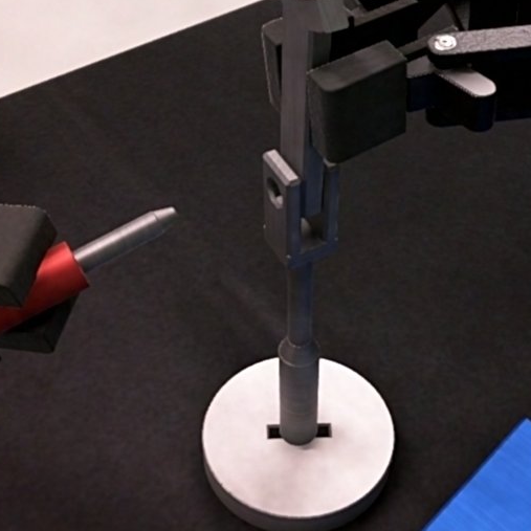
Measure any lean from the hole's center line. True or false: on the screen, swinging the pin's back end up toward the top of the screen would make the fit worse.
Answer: False
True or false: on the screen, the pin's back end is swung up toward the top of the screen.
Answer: False
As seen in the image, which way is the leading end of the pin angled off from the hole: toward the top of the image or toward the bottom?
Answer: top
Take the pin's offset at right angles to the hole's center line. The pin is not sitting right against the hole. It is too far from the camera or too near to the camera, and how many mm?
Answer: Too near to the camera, by 2 mm.
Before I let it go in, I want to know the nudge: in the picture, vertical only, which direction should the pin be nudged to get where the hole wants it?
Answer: Down
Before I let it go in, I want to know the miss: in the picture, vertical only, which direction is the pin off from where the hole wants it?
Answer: Up
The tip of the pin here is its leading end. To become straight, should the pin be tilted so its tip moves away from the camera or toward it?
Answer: It should be tilted so its tip moves away from the camera.
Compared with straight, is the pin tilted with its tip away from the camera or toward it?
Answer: It's tilted with its tip toward the camera.
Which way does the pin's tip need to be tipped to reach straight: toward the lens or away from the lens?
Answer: Away from the lens, by 6°.
